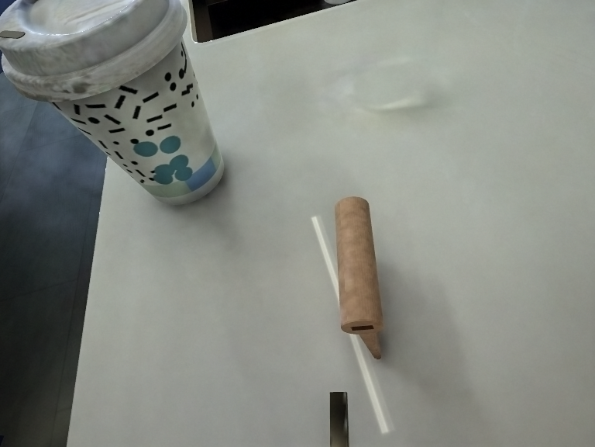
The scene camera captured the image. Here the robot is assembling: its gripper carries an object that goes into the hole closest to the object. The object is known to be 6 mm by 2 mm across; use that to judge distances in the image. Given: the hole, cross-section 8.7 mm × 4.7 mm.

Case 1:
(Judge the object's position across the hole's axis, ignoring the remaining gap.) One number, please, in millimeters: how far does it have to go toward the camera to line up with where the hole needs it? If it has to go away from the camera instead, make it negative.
-2.5 mm
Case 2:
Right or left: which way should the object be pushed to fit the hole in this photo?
It should be pushed to the right.
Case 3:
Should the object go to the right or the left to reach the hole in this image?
The right
